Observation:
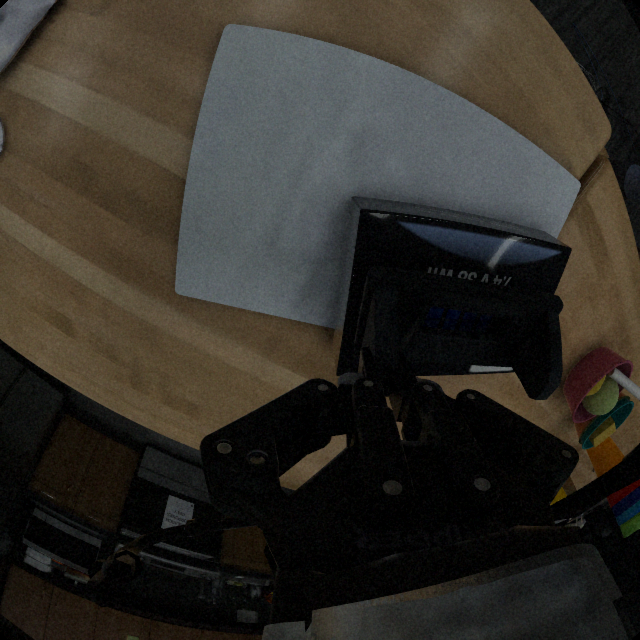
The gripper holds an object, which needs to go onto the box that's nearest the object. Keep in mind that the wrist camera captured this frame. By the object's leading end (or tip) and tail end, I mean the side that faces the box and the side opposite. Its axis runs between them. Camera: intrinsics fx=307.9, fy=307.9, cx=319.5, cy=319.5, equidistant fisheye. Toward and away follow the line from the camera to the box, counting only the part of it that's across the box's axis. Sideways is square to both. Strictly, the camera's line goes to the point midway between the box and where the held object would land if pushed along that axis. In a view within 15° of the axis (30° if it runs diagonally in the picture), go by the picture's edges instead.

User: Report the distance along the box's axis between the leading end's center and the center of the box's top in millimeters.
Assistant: 18.9 mm
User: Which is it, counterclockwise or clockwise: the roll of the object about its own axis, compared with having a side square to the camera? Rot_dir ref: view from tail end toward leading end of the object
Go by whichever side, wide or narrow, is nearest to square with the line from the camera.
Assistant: clockwise
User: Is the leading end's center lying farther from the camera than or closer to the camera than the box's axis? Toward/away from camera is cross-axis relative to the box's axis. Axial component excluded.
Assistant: closer
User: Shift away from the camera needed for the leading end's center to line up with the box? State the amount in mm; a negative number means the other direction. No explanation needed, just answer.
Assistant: 14.4
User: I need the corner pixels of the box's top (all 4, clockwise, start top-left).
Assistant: [361, 210], [573, 249], [515, 373], [337, 377]
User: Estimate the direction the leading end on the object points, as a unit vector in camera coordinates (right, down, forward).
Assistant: [0.08, -0.71, 0.70]
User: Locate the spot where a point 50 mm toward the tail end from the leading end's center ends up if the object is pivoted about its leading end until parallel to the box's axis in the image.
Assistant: [497, 373]
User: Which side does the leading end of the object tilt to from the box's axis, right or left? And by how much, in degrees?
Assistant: right, 13°
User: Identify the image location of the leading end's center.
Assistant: [461, 319]
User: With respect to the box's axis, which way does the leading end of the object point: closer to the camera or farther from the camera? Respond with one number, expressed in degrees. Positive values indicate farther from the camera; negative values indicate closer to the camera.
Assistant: -2
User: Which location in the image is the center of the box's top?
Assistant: [464, 312]
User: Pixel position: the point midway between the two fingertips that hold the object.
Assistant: [379, 364]
